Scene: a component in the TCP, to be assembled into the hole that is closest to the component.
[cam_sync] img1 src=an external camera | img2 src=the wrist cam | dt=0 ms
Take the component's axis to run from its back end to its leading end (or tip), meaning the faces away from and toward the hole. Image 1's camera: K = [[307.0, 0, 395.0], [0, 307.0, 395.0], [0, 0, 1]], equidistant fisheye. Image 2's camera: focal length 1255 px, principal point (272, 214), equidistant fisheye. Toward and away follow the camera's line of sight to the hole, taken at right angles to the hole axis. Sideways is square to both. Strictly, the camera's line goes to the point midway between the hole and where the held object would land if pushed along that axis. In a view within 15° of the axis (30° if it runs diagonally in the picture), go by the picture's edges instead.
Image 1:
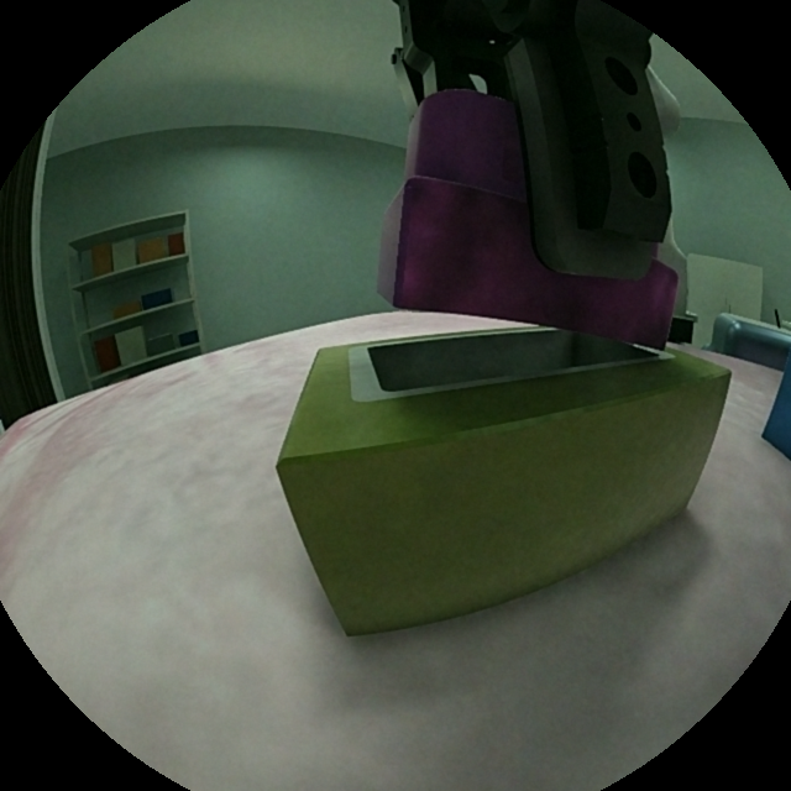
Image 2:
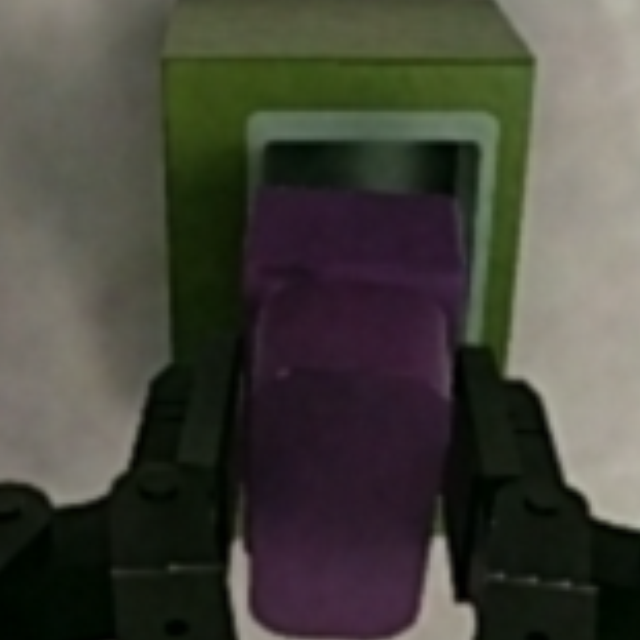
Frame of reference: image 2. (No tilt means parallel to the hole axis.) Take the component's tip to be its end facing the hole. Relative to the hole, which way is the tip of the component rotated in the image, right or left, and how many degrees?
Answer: Right, 5 degrees
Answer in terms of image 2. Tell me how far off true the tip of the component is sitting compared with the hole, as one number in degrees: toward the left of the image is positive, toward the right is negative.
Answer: -5°
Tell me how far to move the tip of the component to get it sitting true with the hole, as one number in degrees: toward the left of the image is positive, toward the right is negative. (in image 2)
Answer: 5°
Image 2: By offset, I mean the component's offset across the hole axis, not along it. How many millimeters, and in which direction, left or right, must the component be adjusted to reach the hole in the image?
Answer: 4 mm, right
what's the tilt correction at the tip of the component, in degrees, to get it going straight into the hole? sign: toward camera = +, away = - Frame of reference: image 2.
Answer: -9°
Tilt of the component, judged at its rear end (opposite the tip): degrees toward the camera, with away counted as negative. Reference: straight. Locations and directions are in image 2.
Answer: -9°
